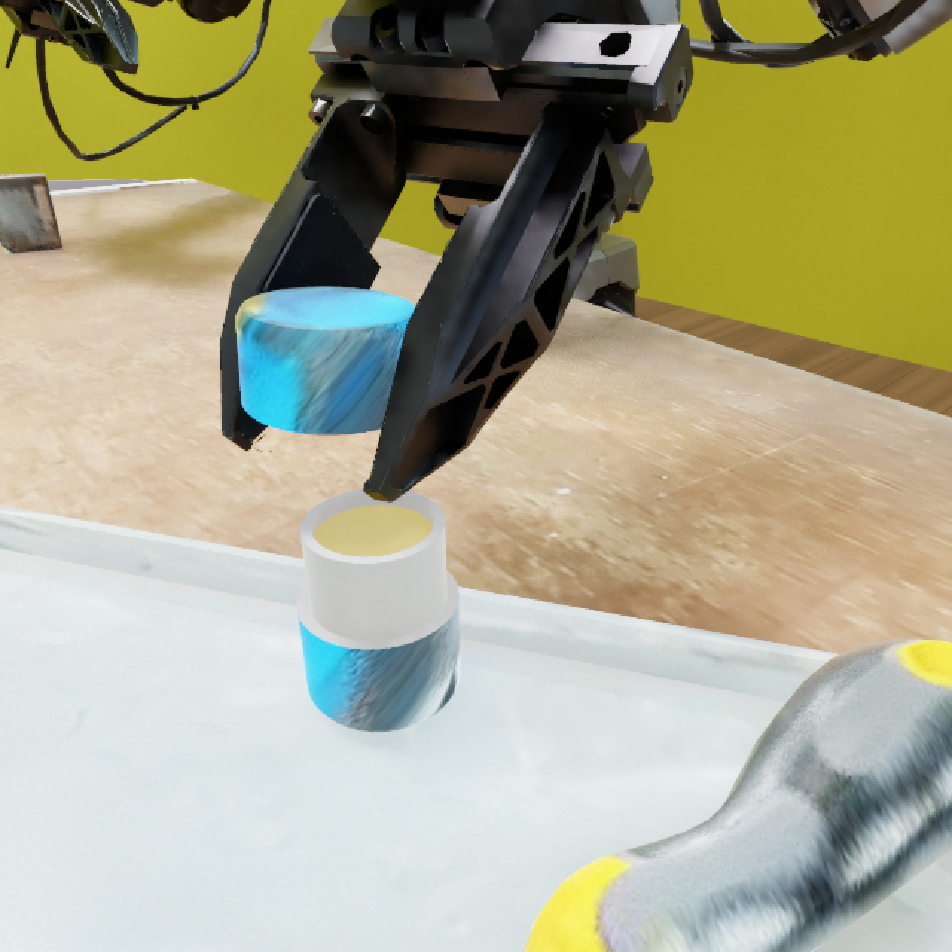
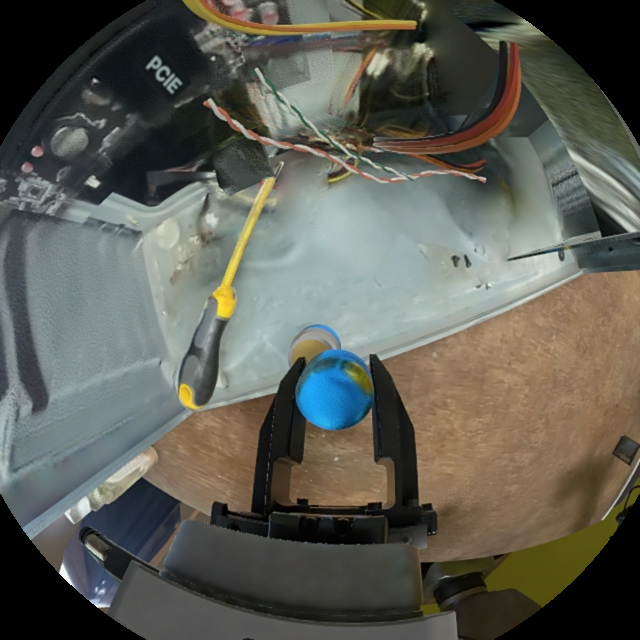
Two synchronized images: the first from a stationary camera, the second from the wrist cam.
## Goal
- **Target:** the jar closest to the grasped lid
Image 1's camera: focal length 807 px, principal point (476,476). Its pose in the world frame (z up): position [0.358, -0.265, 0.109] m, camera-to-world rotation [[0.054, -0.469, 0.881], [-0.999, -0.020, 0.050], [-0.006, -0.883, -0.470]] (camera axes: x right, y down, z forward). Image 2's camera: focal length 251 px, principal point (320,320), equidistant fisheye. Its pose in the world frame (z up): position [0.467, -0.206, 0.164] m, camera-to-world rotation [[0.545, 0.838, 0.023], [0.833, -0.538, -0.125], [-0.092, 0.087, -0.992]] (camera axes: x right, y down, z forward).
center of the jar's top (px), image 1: (373,522)
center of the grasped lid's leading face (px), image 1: (332,402)
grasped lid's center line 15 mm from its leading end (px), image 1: (330,325)
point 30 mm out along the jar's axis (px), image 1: (361,372)
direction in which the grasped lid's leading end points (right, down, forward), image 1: [-0.05, 0.90, 0.44]
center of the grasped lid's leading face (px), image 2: (336,381)
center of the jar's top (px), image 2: (311,359)
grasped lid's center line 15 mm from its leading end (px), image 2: (334,395)
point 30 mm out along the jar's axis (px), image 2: (303,376)
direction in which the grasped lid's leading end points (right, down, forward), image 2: [0.12, -0.15, 0.98]
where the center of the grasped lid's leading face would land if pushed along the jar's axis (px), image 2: (337,370)
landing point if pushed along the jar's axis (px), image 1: (340,488)
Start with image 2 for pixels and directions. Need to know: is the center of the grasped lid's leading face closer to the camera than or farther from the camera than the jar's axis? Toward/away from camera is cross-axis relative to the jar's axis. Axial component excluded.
farther
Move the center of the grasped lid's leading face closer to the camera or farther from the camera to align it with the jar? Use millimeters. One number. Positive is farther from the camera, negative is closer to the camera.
-2
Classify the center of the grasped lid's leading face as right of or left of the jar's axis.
right
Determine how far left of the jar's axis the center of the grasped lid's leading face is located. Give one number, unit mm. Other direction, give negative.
-15
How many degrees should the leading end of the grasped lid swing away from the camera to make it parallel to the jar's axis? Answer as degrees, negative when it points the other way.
4
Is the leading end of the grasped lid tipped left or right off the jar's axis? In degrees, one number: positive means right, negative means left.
1
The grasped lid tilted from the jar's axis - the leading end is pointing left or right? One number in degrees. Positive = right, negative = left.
1
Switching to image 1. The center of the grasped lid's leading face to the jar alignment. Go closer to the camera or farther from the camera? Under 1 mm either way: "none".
closer
